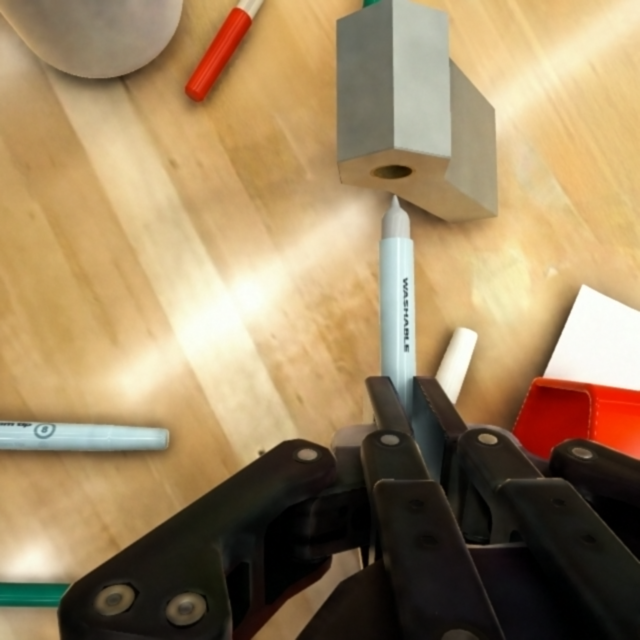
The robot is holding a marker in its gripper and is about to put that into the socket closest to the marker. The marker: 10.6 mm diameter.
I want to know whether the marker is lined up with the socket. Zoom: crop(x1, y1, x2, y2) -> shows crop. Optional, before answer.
crop(280, 100, 520, 340)
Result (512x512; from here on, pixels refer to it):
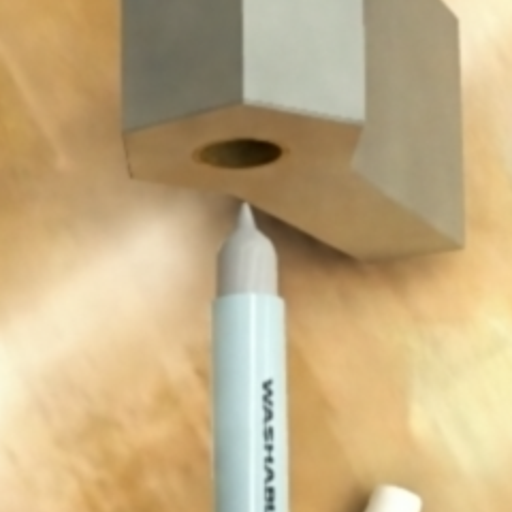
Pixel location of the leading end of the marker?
(244,203)
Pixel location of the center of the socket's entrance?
(240,154)
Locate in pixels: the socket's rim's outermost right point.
(282,152)
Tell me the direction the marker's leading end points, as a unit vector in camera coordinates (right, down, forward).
[0.00, -0.99, 0.13]
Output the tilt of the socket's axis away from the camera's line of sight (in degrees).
70.3°
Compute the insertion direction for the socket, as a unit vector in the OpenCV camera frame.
[0.00, -1.00, 0.09]
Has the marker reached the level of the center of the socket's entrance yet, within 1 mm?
no
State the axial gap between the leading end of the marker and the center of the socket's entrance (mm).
8.8 mm
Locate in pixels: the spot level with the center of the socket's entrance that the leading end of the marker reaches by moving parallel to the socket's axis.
(244,144)
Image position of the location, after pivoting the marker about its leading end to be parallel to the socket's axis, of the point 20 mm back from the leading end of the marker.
(246,340)
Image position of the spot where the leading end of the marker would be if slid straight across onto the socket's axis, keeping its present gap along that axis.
(241,212)
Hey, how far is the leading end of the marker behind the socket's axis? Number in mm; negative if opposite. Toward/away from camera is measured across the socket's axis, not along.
-4.1
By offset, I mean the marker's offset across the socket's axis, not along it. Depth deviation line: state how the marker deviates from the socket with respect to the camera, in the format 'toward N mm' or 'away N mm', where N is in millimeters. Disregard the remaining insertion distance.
toward 4.1 mm
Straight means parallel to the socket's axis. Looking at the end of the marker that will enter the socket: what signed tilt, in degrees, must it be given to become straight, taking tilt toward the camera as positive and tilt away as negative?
2.2°
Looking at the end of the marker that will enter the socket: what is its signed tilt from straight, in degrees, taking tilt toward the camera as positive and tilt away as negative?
-2.2°
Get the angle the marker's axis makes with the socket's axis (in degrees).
2.2°
